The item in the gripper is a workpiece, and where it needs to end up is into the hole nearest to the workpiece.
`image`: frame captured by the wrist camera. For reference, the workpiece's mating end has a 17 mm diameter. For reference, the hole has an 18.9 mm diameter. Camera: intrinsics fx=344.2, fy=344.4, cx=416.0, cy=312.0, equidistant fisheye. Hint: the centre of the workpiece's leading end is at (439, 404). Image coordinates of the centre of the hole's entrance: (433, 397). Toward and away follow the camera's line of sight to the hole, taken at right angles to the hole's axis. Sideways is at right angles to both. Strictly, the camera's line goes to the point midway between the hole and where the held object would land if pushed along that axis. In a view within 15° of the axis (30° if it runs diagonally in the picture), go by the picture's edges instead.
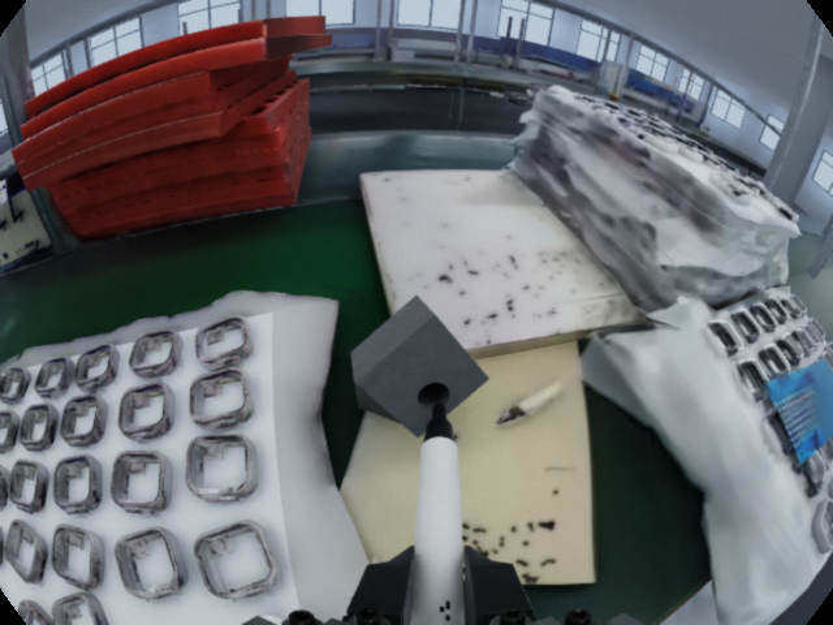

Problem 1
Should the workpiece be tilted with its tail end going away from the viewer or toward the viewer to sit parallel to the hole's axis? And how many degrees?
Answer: Toward, 2°
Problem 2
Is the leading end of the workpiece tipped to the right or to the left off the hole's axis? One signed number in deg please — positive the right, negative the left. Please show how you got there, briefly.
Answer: Leading end at (439, 404)
50 mm back along its center line: (439, 478)
If it were straight, that would be at (471, 463)
The difference has a component of 36.2 px to the left
At about 2.37 px/mm, that's 36.2 / 2.37 = 15.3 mm
Its tail end leans asin(15.3 / 50) = 18° that way, so its leading end points to the right
Answer: 18
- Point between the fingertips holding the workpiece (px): (438, 551)
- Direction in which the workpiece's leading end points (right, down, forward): [0.05, -0.43, 0.90]
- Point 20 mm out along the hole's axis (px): (443, 416)
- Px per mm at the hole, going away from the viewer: 1.5
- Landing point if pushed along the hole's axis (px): (433, 394)
